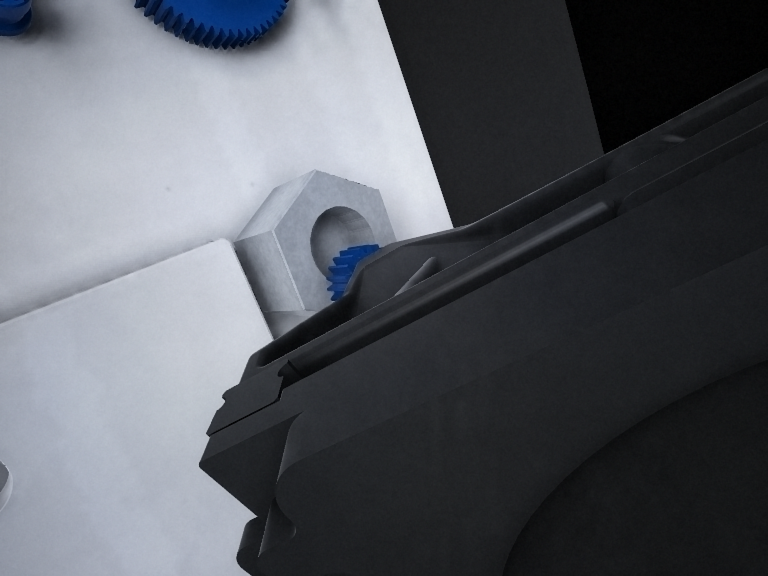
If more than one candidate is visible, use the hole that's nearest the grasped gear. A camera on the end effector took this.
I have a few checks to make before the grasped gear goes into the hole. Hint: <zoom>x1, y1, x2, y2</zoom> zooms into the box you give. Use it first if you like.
<zoom>230, 160, 480, 410</zoom>
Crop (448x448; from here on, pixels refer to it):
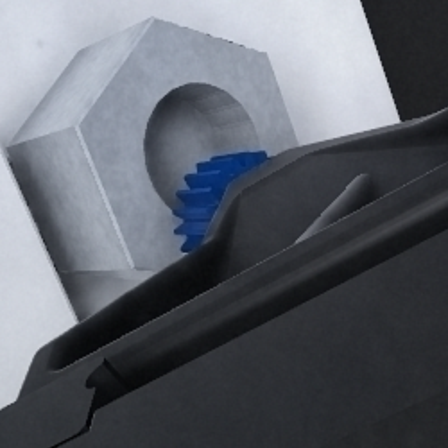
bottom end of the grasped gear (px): [225, 217]
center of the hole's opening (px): [205, 153]
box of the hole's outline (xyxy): [143, 83, 261, 224]
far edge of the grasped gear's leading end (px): [273, 208]
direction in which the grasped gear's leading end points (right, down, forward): [-0.62, 0.02, 0.79]
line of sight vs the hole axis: 35°
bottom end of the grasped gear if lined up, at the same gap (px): [211, 152]
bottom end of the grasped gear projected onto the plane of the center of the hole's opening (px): [218, 218]
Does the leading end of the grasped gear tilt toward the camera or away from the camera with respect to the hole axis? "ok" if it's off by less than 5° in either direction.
ok
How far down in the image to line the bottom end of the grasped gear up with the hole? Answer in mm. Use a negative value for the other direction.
-11.9
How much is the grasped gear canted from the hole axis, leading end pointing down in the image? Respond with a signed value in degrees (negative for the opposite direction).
-2
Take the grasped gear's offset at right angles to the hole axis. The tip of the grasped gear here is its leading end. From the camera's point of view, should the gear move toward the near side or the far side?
Toward the near side.
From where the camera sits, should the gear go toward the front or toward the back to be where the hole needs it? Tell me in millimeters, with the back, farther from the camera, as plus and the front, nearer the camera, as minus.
-0.6 mm
